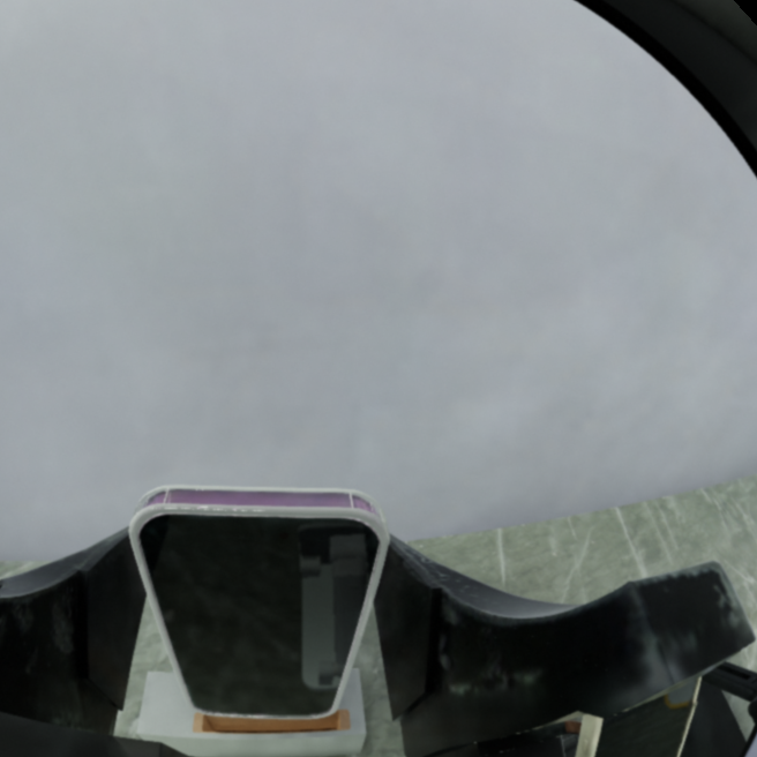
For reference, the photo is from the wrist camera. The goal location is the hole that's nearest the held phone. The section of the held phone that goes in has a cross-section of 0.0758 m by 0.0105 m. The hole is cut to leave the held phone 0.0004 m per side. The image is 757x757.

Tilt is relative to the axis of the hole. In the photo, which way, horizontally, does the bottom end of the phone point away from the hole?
Left
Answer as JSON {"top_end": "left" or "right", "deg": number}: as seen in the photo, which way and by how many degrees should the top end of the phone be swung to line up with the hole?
{"top_end": "left", "deg": 5}
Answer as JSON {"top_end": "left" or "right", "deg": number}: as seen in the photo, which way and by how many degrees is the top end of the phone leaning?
{"top_end": "right", "deg": 5}
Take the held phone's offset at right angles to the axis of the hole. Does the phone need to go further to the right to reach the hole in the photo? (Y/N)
Y
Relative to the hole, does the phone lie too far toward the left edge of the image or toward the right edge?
It lies too far toward the left edge.
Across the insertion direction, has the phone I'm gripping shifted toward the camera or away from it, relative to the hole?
It has shifted away from the camera.
